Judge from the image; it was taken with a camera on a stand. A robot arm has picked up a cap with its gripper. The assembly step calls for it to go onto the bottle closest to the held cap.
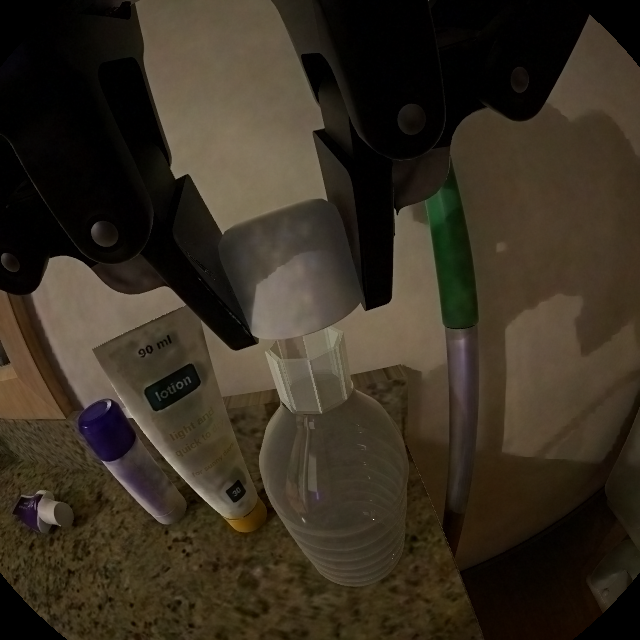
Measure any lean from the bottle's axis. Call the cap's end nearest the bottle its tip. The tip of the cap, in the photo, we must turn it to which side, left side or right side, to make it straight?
left

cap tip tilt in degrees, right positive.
6.7

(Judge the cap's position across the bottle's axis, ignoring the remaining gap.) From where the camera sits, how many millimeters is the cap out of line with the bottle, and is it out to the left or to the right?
2.0 mm, to the right

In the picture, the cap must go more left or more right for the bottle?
More left

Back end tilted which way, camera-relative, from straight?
Toward the camera.

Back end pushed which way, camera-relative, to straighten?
Away from the camera.

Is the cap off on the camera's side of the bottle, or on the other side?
the camera's side

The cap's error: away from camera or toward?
Toward the camera.

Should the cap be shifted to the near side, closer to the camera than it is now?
No
